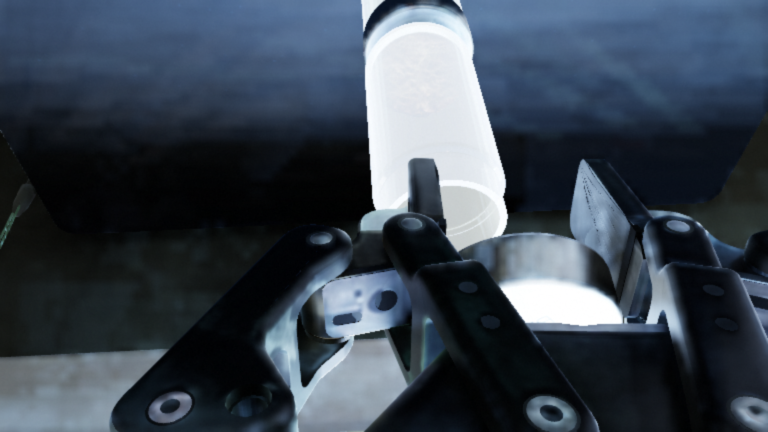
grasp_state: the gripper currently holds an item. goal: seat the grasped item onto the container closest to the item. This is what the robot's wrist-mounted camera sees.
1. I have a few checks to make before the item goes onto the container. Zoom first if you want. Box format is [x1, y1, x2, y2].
[280, 30, 660, 410]
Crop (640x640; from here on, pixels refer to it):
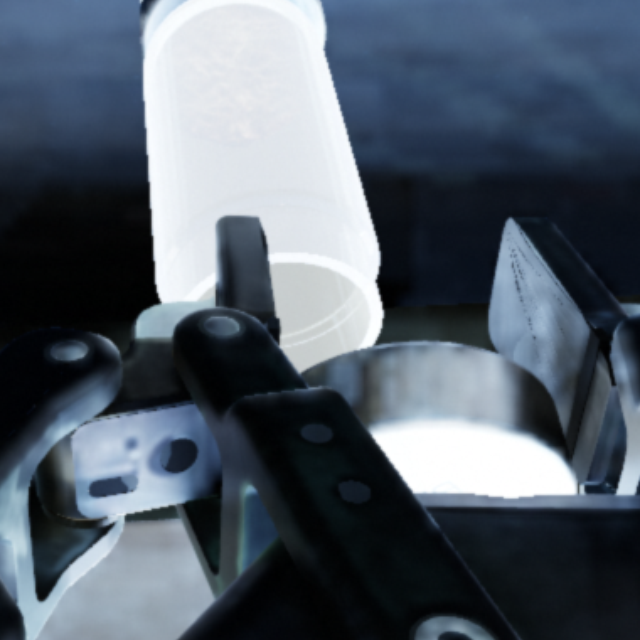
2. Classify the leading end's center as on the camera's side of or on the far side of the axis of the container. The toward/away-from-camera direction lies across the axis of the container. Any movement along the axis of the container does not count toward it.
Camera's side
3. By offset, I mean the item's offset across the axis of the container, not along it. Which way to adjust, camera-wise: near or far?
Far.
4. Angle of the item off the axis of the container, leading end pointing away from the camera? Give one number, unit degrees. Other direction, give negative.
-0.4
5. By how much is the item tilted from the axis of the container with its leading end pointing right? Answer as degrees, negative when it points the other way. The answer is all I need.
+4.3
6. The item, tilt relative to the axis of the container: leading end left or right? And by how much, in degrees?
4.3° right
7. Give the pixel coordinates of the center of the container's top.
[277, 329]
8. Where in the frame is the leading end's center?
[400, 436]
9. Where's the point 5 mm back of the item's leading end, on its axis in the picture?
[404, 465]
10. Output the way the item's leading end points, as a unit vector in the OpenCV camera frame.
[0.02, -0.74, 0.67]
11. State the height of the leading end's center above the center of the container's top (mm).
36.0
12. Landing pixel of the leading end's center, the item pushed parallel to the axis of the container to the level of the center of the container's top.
[357, 265]
